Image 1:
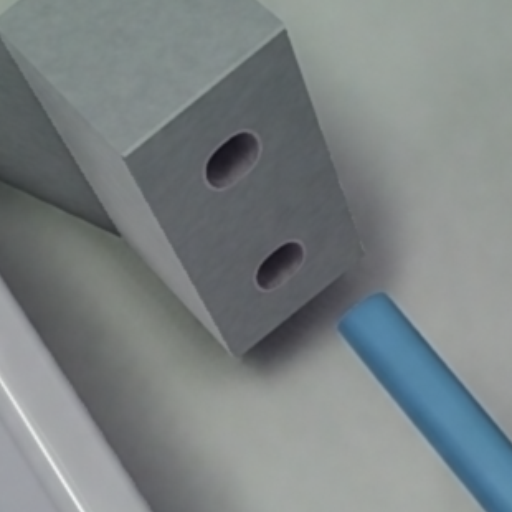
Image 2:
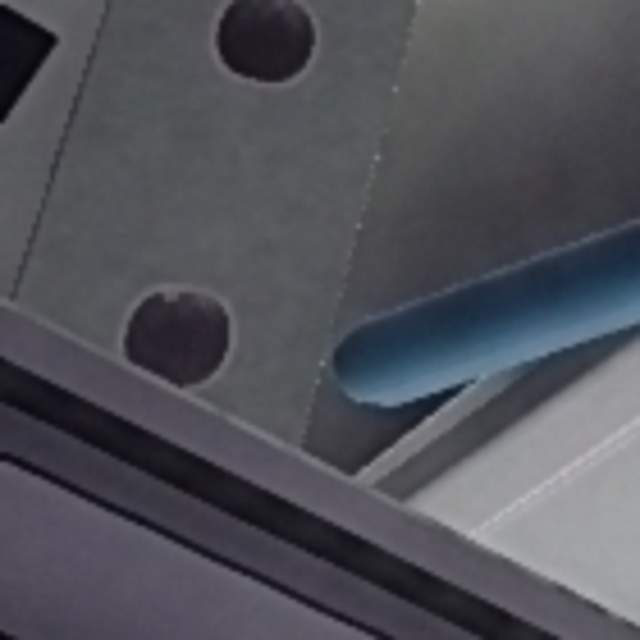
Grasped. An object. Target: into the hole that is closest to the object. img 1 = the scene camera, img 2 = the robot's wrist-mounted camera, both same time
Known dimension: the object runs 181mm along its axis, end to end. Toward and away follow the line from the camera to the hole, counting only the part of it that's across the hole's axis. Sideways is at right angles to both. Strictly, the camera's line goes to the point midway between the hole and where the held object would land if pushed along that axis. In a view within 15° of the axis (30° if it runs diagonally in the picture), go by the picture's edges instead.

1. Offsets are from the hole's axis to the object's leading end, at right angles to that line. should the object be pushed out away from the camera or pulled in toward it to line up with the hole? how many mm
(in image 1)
pushed out away from the camera, 8.1 mm

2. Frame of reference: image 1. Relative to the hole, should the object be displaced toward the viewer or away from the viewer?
Away from the viewer

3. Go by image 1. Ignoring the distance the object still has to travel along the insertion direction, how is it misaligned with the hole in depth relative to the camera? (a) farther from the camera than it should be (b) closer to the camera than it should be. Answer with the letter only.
b

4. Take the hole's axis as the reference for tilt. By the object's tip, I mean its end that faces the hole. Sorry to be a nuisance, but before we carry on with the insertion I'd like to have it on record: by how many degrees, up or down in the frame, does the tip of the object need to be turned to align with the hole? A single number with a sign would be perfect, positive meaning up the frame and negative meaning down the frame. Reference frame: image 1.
-6°

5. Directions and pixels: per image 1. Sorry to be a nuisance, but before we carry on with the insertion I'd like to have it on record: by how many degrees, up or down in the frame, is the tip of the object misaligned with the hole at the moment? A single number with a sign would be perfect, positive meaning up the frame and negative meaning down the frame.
+6°
